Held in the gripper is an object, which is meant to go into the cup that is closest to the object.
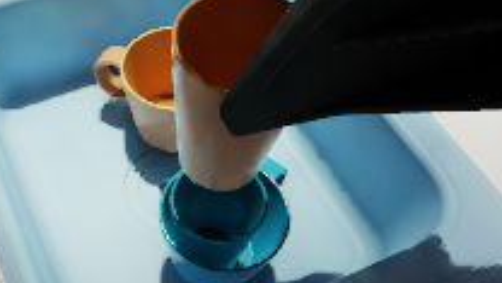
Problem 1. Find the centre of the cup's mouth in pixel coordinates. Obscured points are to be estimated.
(219, 199)
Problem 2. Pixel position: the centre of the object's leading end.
(219, 157)
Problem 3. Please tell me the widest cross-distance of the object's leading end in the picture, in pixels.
83
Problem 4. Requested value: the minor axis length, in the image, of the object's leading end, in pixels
67
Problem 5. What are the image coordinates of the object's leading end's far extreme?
(226, 125)
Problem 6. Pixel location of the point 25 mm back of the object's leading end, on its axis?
(230, 109)
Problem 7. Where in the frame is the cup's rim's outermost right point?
(264, 208)
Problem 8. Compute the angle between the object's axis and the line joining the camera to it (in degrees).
37.5
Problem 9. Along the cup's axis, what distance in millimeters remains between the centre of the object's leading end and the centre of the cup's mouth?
25.8 mm
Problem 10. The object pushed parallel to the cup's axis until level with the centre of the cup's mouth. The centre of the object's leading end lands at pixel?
(211, 195)
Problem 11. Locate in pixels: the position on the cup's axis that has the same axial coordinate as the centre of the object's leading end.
(227, 161)
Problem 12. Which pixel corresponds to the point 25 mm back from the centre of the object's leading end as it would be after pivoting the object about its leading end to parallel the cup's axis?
(229, 109)
